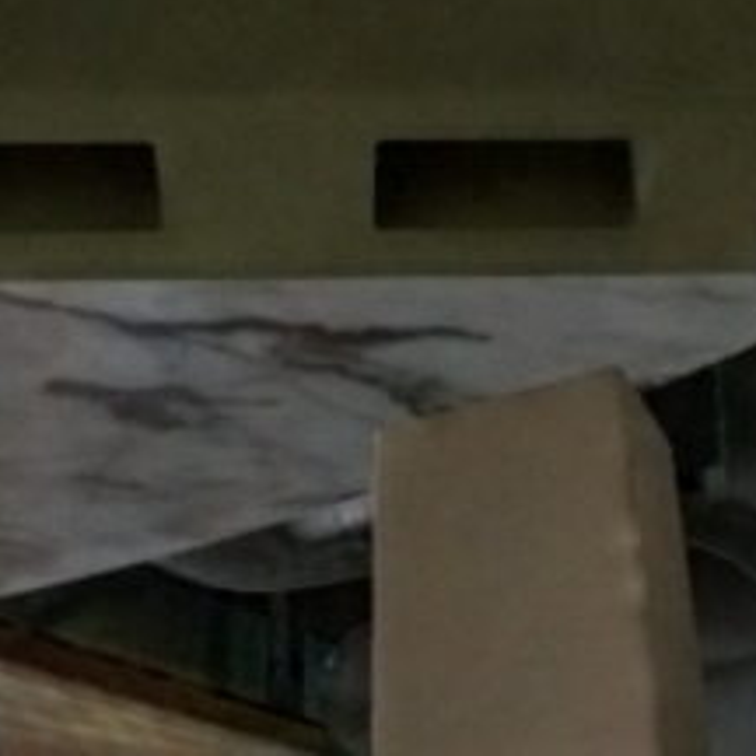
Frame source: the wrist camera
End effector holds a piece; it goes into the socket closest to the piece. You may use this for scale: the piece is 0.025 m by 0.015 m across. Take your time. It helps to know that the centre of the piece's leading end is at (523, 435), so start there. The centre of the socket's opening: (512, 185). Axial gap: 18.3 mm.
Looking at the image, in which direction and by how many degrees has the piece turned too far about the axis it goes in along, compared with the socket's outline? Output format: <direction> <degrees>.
counterclockwise 25

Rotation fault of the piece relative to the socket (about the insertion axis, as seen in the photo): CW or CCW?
CCW

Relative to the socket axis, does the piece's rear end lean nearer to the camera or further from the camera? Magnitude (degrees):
10° nearer

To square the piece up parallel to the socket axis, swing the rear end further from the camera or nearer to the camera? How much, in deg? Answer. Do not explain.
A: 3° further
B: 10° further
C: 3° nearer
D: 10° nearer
B

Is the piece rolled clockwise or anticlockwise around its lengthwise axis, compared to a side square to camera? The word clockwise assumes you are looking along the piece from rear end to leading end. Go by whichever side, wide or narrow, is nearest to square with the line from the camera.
Anticlockwise

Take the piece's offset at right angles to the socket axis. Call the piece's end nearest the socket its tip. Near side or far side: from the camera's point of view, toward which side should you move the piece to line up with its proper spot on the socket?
Near side

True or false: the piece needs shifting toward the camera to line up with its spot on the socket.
True

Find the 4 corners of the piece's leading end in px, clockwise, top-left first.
(371, 426), (619, 359), (672, 444), (434, 506)

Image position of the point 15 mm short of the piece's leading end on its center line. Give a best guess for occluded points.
(532, 585)

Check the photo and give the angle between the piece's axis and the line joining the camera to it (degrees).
57

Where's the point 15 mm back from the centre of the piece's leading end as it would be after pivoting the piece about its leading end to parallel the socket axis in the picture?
(533, 598)

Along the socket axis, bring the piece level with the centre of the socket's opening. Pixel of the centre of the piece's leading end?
(512, 259)
